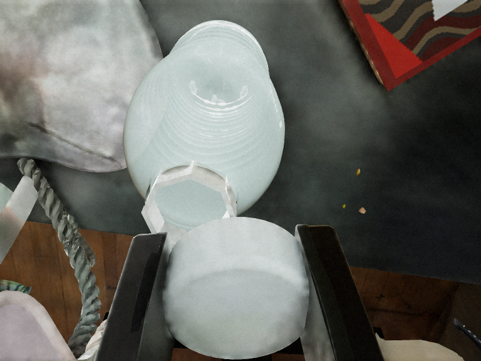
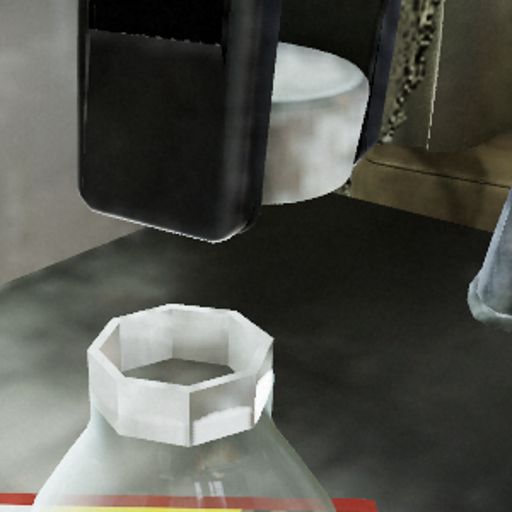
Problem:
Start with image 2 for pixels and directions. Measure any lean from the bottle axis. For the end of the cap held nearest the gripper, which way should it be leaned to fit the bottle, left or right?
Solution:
left
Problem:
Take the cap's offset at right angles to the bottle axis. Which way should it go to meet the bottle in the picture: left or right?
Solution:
Left
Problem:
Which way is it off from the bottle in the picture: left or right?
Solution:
Right
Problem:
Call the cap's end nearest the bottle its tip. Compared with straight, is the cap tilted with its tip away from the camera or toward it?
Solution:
It's tilted with its tip away from the camera.
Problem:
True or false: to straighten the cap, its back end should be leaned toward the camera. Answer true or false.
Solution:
false
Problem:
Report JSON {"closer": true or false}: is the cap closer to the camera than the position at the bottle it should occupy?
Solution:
{"closer": false}
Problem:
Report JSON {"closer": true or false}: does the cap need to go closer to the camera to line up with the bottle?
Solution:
{"closer": true}
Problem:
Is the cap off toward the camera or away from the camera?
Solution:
away from the camera
